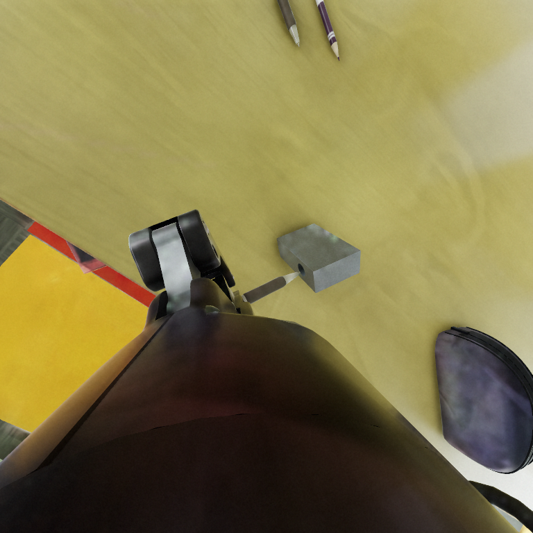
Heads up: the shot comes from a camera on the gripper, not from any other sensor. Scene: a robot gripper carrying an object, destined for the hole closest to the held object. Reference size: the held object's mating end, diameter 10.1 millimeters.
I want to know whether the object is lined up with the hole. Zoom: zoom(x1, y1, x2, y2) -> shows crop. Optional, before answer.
zoom(230, 220, 330, 320)
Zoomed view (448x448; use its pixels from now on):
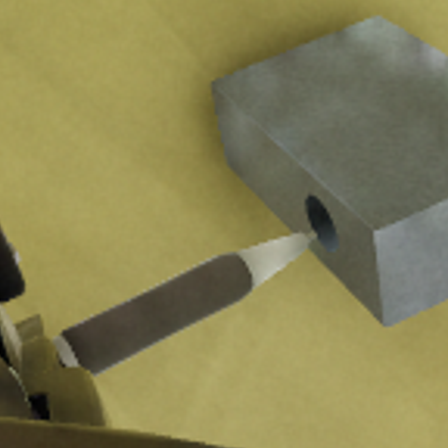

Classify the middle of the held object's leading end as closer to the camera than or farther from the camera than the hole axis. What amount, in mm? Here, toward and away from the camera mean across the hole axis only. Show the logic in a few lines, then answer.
Leading end at [315, 234], hole at [321, 224]
Gap along the axis ≈ 4.7 mm
Pushed straight in, it lands at [335, 225]
Its miss has a component of 11.7 px closer to the camera
Scale that way ≈ 1.65 px/mm
Offset = 11.7 / 1.65 = 7.1 mm
=> closer, 7.1 mm

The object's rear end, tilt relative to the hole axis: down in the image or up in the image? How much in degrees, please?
down, 2 degrees

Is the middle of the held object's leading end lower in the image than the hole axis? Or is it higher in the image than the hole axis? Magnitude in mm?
lower, 1.5 mm

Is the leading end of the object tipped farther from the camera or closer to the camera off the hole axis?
farther

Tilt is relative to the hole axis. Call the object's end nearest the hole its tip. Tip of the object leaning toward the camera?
No
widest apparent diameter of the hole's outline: 63 px
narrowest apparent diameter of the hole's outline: 21 px
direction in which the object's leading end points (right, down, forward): [0.85, -0.39, 0.35]
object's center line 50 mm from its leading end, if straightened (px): [91, 333]
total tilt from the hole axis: 9 degrees
